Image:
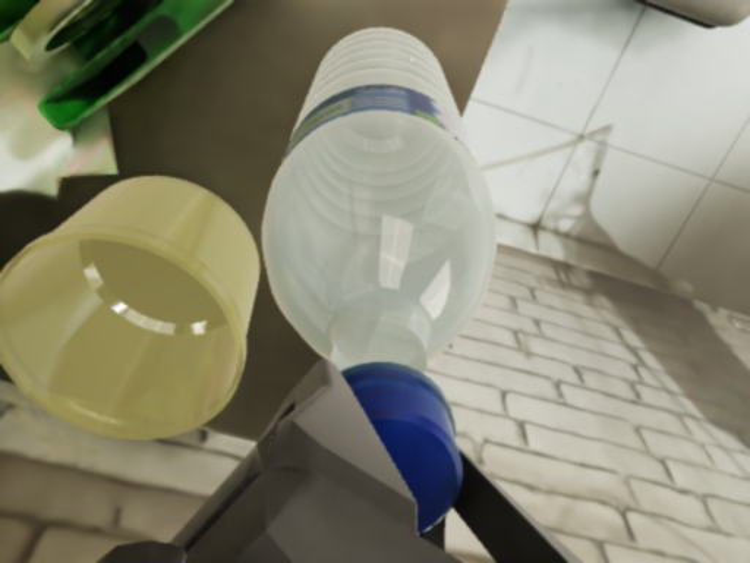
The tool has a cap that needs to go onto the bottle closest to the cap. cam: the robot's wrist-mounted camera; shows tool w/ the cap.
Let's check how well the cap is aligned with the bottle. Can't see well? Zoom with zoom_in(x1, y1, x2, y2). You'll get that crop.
zoom_in(240, 300, 490, 550)
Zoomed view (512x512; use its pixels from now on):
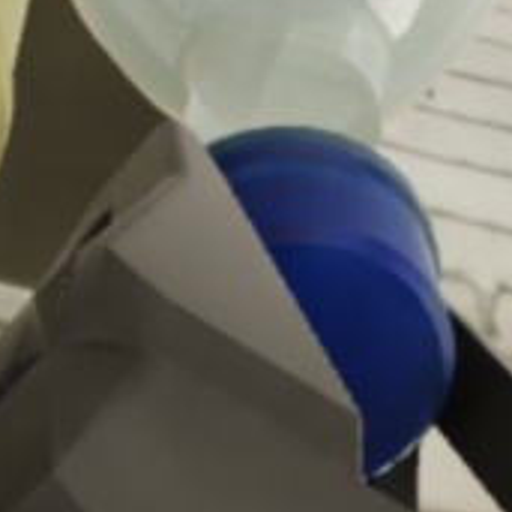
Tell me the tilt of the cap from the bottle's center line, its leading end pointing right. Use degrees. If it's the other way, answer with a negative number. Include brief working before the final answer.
Leading end at (282, 264)
10 mm back along its center line: (287, 316)
If it were straight, that would be at (282, 329)
The difference has a component of 5.1 px right
At about 9.24 px/mm, that's 5.1 / 9.24 = 0.6 mm
Its rear end leans asin(0.6 / 10) = 3° that way, so its leading end points left
So: -3
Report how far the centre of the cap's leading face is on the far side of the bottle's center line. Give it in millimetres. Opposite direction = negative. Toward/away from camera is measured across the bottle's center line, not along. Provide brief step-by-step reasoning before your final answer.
Leading end at (282, 264), bottle at (283, 123)
Gap along the axis ≈ 26.4 mm
Pushed straight on, it lands at (283, 125)
Its miss has a component of 1.4 px farther from the camera
Scale that way ≈ 6.11 px/mm
Offset = 1.4 / 6.11 = 0.2 mm
So: 0.2
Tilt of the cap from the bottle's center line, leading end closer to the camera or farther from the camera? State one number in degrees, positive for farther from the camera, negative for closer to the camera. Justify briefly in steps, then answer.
Leading end at (282, 264)
10 mm back along its center line: (287, 316)
If it were straight, that would be at (282, 329)
The difference has a component of 12.1 px closer to the camera
At about 6.79 px/mm, that's 12.1 / 6.79 = 1.8 mm
Its rear end leans asin(1.8 / 10) = 10° that way, so its leading end points farther from the camera
So: 10
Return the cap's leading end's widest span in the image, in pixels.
306 px
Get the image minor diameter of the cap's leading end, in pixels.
265 px
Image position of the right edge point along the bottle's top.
(382, 124)
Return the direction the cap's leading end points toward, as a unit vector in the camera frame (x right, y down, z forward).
[-0.05, -0.33, 0.94]
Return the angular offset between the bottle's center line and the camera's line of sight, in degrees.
37°
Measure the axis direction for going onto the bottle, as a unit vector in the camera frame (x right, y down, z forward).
[0.01, -0.50, 0.87]
